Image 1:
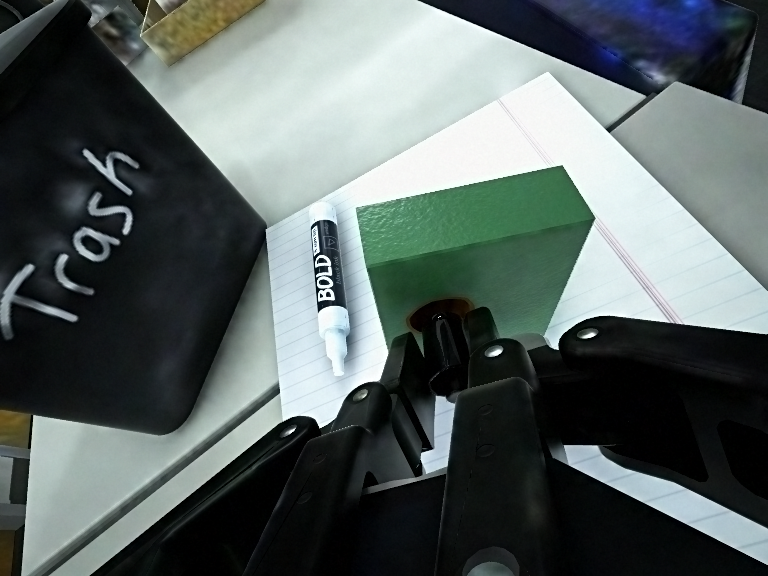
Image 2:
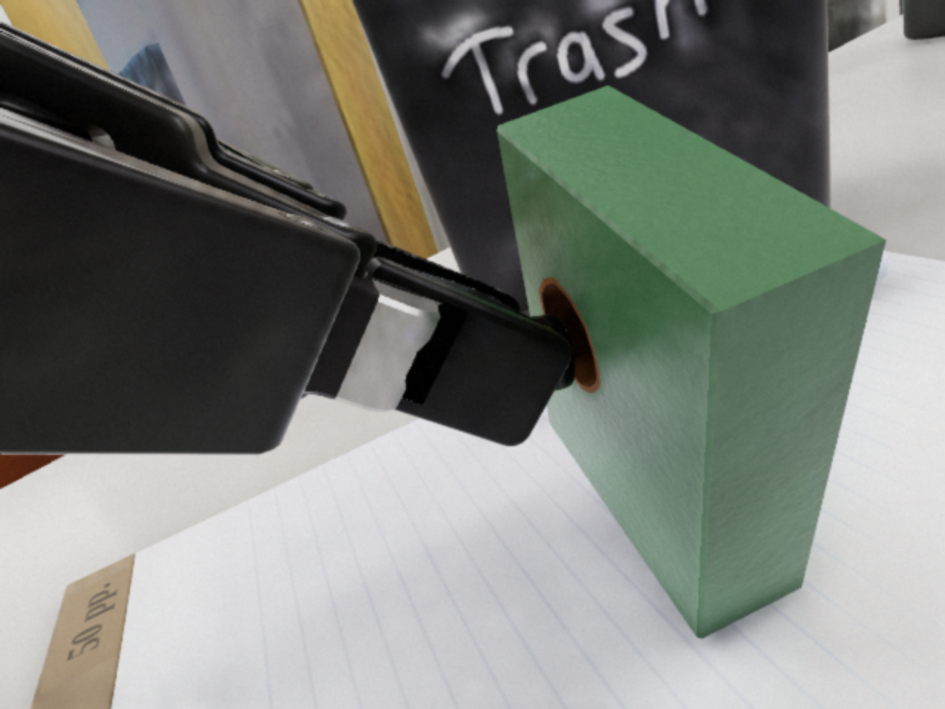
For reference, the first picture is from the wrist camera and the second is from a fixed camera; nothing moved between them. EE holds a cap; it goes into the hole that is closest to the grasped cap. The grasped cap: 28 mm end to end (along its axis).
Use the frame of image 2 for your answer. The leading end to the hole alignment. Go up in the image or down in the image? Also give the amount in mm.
2.0 mm up

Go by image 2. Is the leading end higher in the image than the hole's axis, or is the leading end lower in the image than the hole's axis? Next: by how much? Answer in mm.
2.0 mm lower

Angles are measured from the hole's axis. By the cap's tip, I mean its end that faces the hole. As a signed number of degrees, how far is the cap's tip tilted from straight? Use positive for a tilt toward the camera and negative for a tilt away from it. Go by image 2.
-5°

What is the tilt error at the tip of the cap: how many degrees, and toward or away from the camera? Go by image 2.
5° away from the camera

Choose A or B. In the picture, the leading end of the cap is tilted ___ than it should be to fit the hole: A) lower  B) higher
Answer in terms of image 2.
A

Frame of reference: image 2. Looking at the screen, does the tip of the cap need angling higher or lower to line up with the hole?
Higher

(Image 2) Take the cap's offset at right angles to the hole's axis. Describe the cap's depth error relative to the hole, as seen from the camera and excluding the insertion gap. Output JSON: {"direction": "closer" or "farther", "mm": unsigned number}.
{"direction": "farther", "mm": 1.8}

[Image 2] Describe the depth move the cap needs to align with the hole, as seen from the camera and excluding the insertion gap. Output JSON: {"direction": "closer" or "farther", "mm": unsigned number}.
{"direction": "closer", "mm": 1.8}

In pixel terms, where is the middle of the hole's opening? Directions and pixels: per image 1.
(440, 316)

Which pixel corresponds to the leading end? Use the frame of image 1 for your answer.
(442, 325)

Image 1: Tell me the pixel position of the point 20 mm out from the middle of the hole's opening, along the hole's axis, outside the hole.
(455, 369)

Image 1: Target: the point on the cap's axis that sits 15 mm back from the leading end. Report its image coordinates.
(451, 361)

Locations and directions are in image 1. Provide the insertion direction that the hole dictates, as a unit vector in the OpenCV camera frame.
[-0.16, -0.81, 0.57]

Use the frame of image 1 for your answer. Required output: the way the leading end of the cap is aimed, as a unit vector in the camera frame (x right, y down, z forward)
[-0.09, -0.71, 0.70]

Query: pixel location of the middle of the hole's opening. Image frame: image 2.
(568, 335)

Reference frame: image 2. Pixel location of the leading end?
(560, 350)

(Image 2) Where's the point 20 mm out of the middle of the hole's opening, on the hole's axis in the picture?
(474, 375)

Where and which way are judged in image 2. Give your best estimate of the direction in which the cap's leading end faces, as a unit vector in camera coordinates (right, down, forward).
[0.95, -0.22, 0.23]

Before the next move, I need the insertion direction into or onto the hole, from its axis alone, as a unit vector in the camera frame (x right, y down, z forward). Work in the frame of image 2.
[0.91, -0.38, 0.15]

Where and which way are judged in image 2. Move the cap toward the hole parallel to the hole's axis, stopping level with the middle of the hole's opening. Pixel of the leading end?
(569, 346)

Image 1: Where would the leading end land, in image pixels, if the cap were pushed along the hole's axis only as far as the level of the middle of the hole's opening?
(441, 320)

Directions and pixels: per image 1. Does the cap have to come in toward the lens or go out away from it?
in
